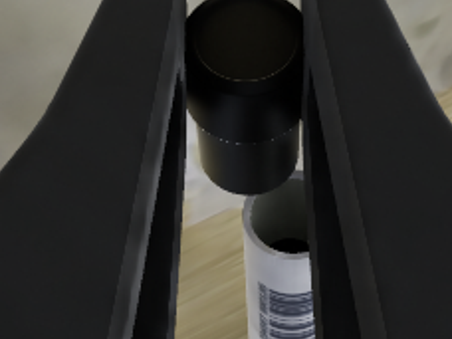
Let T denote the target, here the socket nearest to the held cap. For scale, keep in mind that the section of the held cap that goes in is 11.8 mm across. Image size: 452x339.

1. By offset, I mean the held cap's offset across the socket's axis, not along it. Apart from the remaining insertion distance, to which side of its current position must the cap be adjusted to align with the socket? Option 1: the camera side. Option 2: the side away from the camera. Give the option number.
2
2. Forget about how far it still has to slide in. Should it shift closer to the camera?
No
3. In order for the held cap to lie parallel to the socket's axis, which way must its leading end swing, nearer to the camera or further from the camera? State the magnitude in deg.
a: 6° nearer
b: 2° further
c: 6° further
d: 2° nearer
d
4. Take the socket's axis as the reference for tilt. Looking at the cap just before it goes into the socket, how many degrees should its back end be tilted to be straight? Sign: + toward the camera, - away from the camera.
-2°
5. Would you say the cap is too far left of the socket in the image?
Yes
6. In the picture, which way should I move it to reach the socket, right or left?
right
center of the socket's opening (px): (293, 213)
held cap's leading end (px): (249, 153)
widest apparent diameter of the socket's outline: 88 px
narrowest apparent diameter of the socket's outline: 77 px
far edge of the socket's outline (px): (292, 174)
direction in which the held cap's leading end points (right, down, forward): [-0.02, 0.53, 0.84]
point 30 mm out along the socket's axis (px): (297, 89)
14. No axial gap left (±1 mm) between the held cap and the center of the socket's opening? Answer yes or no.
no
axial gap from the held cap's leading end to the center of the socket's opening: 22.1 mm
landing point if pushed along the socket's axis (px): (252, 238)
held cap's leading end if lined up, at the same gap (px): (296, 126)
